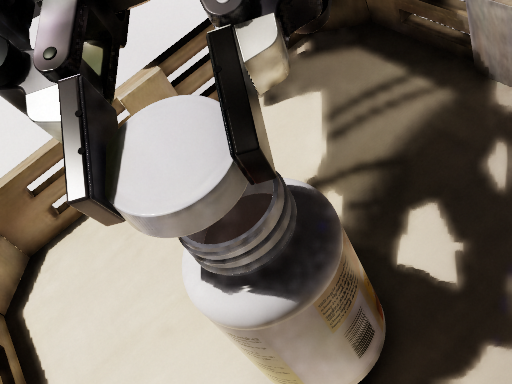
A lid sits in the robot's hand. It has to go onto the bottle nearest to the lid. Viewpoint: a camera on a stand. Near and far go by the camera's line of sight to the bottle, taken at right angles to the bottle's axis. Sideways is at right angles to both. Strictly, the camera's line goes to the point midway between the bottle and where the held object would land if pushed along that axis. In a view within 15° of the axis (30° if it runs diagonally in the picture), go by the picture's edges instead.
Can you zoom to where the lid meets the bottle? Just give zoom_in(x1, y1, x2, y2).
zoom_in(110, 110, 360, 360)
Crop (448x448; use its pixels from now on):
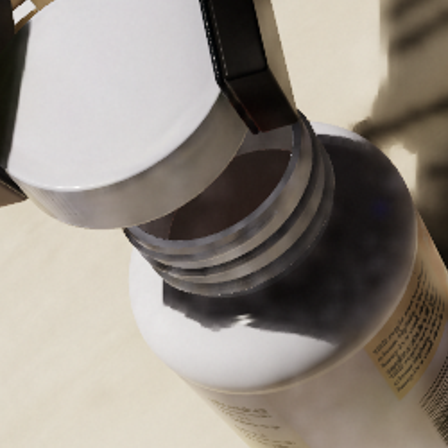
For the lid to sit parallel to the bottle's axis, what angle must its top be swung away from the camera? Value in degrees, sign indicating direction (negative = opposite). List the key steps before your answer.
If it were straight, the lid would be seen about 51° from end-on
It's seen about 42° from end-on
Its top leans 51 - 42 = 9° closer to the camera, so its leading end points farther from the camera
Answer: +9
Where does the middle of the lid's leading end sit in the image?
[132, 117]
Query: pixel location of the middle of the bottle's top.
[205, 160]
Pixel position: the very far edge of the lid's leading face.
[81, 44]
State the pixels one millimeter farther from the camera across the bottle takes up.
4.1
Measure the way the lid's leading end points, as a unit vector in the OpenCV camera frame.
[0.28, 0.54, 0.80]
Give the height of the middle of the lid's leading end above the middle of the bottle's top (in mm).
16.0 mm
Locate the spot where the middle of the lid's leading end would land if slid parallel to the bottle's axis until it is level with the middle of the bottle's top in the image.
[177, 176]
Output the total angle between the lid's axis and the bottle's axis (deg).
9 degrees
